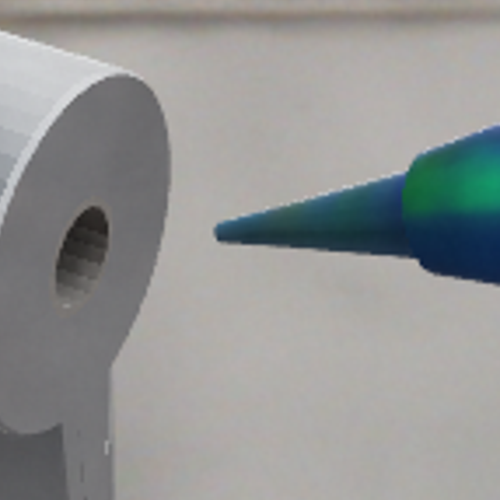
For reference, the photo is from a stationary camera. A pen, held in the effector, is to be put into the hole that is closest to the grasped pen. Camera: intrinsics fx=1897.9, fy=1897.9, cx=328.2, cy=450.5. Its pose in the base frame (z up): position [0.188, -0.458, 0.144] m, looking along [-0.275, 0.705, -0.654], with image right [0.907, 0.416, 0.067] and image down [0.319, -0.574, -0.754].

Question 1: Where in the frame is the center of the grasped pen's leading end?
(220, 232)
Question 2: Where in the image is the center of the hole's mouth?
(82, 257)
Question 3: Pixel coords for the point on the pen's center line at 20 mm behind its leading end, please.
(451, 210)
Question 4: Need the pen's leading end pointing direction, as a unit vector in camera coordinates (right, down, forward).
[-0.85, 0.02, 0.53]
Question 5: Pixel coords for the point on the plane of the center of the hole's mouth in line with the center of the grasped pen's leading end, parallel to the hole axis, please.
(81, 187)
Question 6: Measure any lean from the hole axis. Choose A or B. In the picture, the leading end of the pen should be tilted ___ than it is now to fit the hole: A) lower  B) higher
B
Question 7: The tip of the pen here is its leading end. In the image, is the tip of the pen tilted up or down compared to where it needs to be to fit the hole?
down
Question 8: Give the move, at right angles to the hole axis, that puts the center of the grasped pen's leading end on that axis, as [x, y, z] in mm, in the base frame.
[0.0, -0.1, -6.5]
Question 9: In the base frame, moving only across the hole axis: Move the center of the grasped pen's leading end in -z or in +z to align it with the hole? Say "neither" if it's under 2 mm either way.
-z
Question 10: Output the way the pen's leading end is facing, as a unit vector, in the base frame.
[-0.91, 0.01, -0.41]
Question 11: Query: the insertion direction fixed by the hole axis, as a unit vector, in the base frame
[-1.00, 0.00, 0.00]
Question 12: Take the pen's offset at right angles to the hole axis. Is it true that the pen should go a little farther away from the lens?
Yes
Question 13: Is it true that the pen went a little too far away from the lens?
No
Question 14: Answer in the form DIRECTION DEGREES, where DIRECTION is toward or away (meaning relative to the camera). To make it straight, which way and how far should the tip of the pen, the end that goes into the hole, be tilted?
toward 16
